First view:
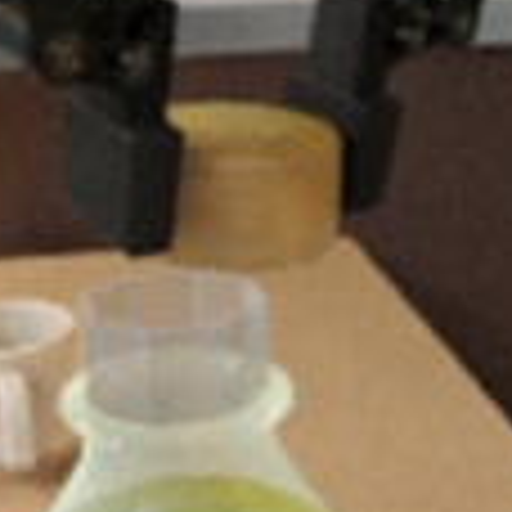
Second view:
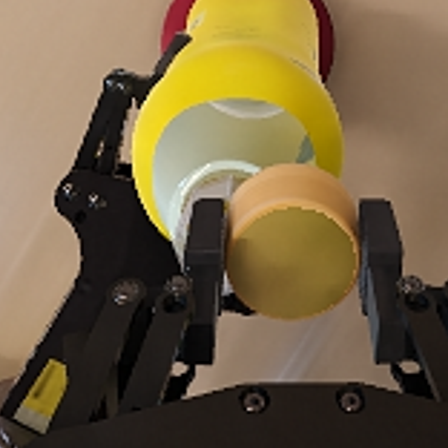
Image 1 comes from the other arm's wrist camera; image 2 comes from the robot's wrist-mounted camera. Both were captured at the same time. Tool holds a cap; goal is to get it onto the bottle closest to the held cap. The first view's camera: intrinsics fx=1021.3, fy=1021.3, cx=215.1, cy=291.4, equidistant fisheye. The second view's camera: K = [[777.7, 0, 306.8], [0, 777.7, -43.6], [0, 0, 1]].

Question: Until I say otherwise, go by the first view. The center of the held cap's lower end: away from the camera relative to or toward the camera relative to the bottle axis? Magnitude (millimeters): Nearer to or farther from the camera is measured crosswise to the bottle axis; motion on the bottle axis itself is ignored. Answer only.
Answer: away, 16 mm

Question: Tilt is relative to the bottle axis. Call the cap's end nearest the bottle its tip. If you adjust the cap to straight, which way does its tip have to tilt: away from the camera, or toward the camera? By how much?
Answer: Toward the camera, 5 degrees

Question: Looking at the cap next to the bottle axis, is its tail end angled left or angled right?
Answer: right

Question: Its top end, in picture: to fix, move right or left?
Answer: left

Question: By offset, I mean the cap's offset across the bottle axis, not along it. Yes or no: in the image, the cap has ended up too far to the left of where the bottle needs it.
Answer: No

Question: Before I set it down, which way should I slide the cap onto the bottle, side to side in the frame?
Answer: Left

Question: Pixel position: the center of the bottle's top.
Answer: (171, 298)

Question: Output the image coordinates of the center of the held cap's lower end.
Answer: (228, 232)

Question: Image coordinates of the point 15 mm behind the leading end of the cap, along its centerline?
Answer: (233, 133)

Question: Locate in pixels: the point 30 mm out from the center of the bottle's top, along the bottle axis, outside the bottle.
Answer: (160, 71)

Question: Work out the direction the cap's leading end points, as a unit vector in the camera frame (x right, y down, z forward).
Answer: [-0.04, 0.92, 0.40]

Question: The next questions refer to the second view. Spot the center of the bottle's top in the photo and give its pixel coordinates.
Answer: (226, 245)

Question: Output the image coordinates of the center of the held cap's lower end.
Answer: (291, 222)

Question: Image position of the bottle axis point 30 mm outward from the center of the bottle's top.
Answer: (216, 316)

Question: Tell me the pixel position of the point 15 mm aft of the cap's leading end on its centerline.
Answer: (293, 260)

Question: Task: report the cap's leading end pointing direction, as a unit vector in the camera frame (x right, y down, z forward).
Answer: [-0.05, -0.23, 0.97]

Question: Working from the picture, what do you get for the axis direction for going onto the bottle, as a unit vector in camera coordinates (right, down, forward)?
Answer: [-0.04, -0.12, 0.99]

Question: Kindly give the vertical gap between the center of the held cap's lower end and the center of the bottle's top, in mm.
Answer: 4 mm

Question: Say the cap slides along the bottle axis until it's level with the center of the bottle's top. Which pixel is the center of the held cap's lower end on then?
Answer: (290, 213)

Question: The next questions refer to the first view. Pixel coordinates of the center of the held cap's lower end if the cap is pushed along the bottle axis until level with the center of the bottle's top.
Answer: (229, 261)
